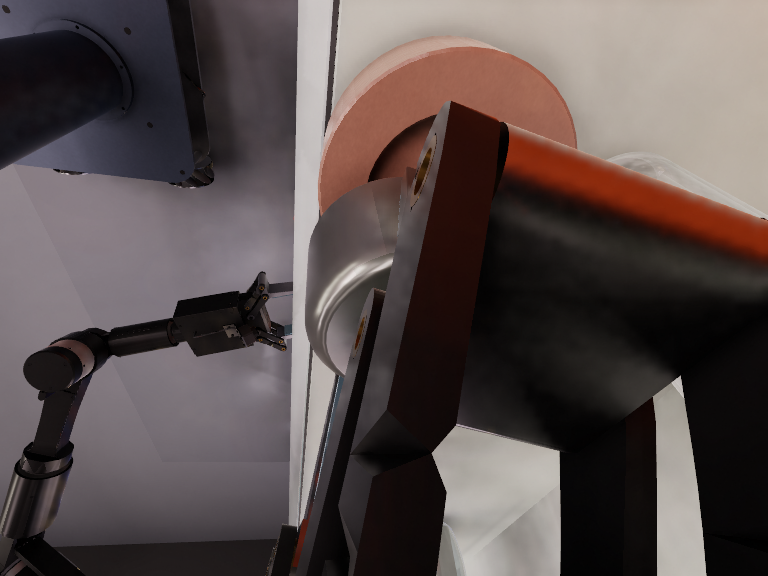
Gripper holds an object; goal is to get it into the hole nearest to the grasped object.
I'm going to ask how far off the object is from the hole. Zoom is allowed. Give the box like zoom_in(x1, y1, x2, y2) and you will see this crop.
zoom_in(120, 0, 570, 450)
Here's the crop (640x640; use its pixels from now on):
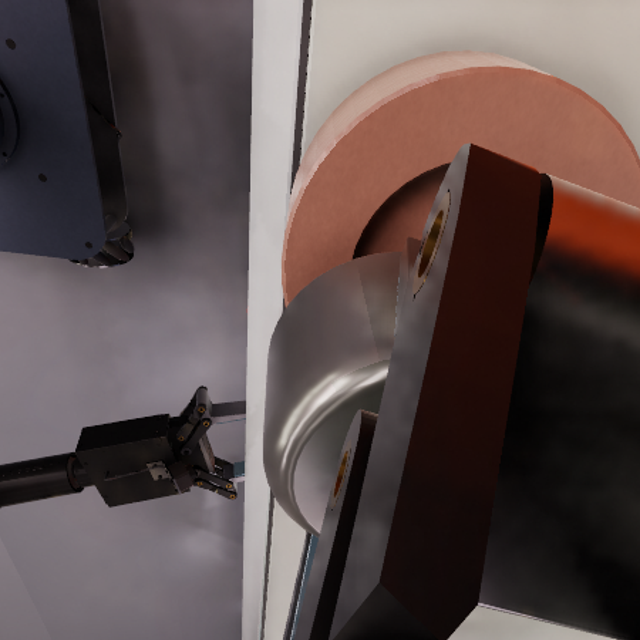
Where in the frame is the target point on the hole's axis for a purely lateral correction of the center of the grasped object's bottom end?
x=479, y=314
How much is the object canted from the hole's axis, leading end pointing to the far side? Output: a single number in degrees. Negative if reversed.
-1
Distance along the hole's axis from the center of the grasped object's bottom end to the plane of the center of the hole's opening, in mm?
16.8 mm
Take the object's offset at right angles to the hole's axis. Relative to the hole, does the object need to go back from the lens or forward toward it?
Forward toward the lens, 6.7 mm.
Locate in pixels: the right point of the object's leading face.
x=505, y=325
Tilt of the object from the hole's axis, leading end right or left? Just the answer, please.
left
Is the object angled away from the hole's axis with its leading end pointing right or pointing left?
left
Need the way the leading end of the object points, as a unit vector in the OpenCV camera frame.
[-0.13, -0.65, 0.75]
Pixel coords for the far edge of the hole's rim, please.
x=485, y=372
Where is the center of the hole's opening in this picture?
x=465, y=284
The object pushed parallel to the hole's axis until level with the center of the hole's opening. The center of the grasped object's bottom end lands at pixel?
x=383, y=331
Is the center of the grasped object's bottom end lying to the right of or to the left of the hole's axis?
left
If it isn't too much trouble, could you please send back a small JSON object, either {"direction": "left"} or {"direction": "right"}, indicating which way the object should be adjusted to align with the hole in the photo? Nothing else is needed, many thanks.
{"direction": "right"}
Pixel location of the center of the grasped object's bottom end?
x=389, y=364
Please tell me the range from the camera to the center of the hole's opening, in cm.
14.7 cm
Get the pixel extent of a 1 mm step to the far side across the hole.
3.2
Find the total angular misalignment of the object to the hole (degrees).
3°
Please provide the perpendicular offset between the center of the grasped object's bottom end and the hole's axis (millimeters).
26.7 mm
